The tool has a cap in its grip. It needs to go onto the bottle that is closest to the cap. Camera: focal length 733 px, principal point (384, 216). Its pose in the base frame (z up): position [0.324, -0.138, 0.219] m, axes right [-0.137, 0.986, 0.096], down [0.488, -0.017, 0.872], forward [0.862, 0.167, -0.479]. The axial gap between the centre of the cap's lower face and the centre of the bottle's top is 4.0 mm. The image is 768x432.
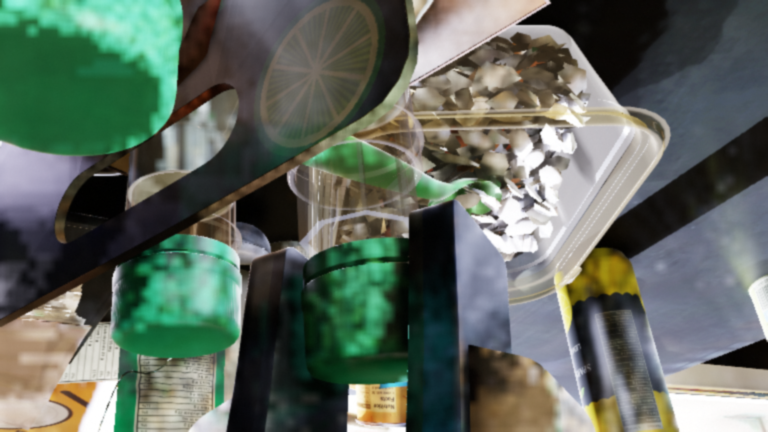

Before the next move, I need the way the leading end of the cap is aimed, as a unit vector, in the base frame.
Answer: [-0.09, 0.00, -1.00]
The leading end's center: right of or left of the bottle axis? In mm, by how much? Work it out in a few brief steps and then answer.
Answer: Leading end at (377, 265), bottle at (360, 241)
Gap along the axis ≈ 4.0 mm
Pushed straight on, it lands at (375, 244)
Its miss has a component of 14.5 px right
Scale that way ≈ 5.9 px/mm
Offset = 14.5 / 5.9 = 2.5 mm
Answer: Right, 2.5 mm
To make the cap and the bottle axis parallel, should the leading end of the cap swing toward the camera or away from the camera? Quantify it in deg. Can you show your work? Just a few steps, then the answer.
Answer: Leading end at (377, 265)
10 mm back along its center line: (382, 323)
If it were straight, that would be at (383, 321)
The difference has a component of 1.8 px away from the camera
At about 2.18 px/mm, that's 1.8 / 2.18 = 0.8 mm
Its rear end leans asin(0.8 / 10) = 5° that way, so its leading end points toward the camera
Answer: Away, 5 degrees
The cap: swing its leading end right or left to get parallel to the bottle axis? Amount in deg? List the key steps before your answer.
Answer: Leading end at (377, 265)
10 mm back along its center line: (382, 323)
If it were straight, that would be at (383, 321)
The difference has a component of 1.0 px left
At about 6.18 px/mm, that's 1.0 / 6.18 = 0.2 mm
Its rear end leans asin(0.2 / 10) = 1° that way, so its leading end points right
Answer: Left, 1 degree
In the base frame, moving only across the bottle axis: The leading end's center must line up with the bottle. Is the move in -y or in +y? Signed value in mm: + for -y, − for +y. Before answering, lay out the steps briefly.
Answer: Move right ≈ -2.5 mm, along [-0.16, 0.99, 0.00]
Move away from the camera ≈ -1.7 mm, along [0.99, 0.16, 0.00]
y: -2.5 × 0.99 + -1.7 × 0.16 = -2.7 mm
Answer: 2.7
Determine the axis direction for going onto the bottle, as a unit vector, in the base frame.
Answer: [0.00, 0.00, -1.00]
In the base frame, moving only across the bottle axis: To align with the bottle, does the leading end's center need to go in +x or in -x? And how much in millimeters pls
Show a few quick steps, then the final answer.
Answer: Move right ≈ -2.5 mm, along [-0.16, 0.99, 0.00]
Move away from the camera ≈ -1.7 mm, along [0.99, 0.16, 0.00]
x: -2.5 × -0.16 + -1.7 × 0.99 = -1.3 mm
Answer: -x, 1.3 mm
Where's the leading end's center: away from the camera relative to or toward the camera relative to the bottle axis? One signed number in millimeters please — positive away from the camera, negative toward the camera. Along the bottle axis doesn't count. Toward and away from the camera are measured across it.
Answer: 1.7
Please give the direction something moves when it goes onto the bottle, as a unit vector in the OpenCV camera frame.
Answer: [-0.10, -0.87, 0.48]
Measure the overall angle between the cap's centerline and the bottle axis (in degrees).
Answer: 5 degrees
